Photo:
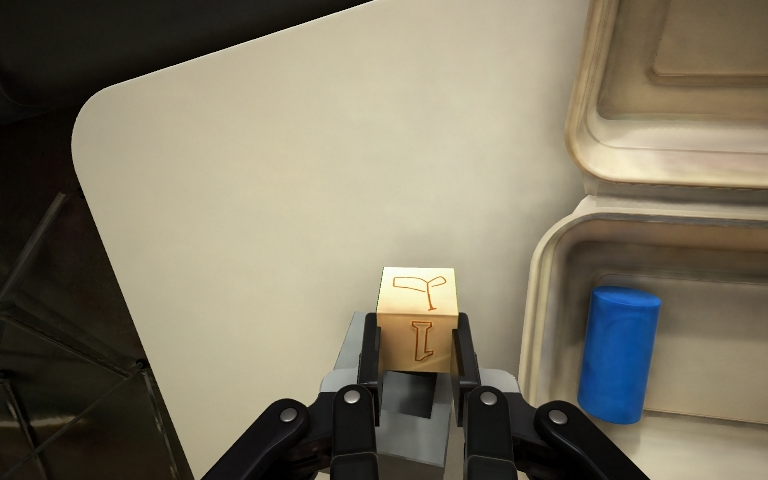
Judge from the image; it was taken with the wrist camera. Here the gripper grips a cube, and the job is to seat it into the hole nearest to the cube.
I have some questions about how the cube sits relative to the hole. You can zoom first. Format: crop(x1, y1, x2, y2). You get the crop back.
crop(320, 280, 520, 480)
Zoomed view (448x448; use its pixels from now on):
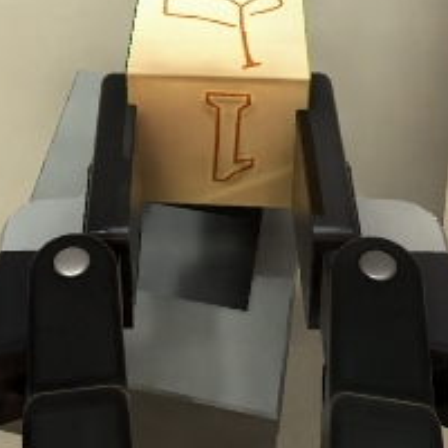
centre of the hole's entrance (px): x=182, y=225
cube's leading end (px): x=219, y=146
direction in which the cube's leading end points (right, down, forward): [0.04, 0.87, 0.50]
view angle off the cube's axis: 46.2 deg
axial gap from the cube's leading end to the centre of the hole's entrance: 21 mm
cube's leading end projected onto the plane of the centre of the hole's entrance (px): x=219, y=211
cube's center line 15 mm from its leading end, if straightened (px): x=219, y=94
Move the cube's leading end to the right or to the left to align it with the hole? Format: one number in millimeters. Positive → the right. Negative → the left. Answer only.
-8
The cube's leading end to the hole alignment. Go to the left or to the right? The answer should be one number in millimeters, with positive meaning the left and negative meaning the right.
8
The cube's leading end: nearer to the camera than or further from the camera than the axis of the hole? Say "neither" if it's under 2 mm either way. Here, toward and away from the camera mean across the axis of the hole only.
further
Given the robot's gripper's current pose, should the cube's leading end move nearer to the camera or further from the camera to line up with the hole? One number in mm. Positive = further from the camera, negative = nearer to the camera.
-3
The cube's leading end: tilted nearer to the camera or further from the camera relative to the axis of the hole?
nearer
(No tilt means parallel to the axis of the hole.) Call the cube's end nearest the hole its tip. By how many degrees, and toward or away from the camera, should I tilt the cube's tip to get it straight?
9.1 degrees, away from the camera.
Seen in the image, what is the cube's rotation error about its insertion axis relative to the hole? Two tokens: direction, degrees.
anticlockwise 8.2
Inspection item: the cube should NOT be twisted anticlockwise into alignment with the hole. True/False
True
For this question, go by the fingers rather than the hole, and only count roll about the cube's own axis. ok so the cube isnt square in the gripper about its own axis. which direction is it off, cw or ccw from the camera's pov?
cw
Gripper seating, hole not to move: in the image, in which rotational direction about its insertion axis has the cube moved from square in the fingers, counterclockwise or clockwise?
Clockwise
